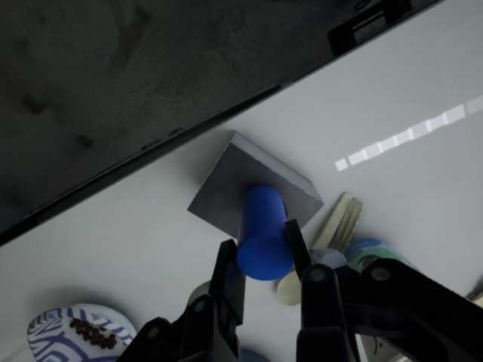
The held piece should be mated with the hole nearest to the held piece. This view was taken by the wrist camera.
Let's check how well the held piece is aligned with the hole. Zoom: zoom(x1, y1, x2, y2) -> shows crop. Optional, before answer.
zoom(200, 140, 340, 280)
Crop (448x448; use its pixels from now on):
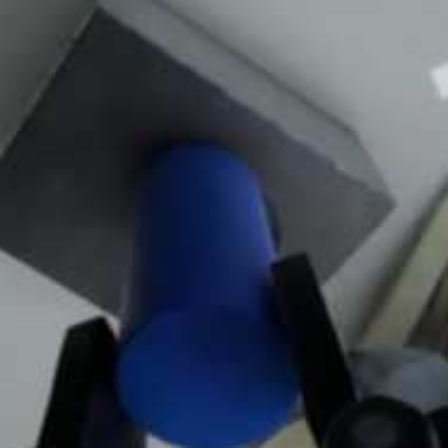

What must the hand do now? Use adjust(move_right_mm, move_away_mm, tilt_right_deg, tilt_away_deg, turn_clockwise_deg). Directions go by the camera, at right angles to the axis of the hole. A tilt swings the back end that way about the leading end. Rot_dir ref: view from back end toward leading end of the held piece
adjust(4.5, 10.9, 0, -1, 0)
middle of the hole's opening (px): [218, 234]
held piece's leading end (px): [197, 202]
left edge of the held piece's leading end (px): [134, 206]
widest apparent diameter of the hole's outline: 125 px
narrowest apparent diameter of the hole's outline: 110 px
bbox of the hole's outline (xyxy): [156, 177, 281, 288]
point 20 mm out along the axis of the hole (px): [222, 280]
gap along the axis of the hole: 3.6 mm
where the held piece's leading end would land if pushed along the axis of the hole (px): [197, 195]
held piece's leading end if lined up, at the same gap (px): [219, 242]
